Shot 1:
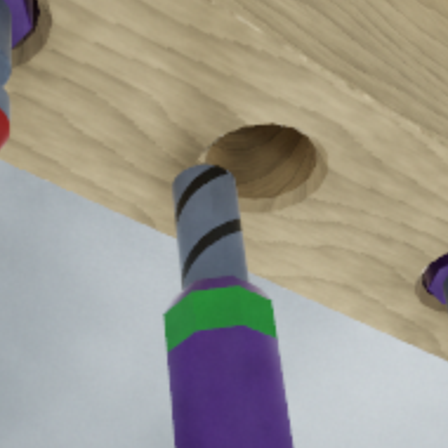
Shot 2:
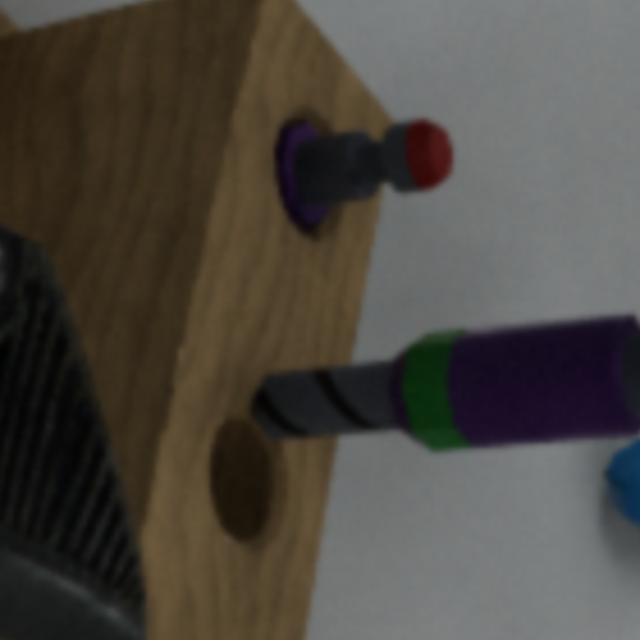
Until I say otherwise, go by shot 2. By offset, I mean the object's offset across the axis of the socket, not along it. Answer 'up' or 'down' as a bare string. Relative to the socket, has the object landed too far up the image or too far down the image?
up
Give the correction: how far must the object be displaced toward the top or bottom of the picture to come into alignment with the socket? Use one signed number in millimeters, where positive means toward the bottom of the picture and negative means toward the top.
+9 mm
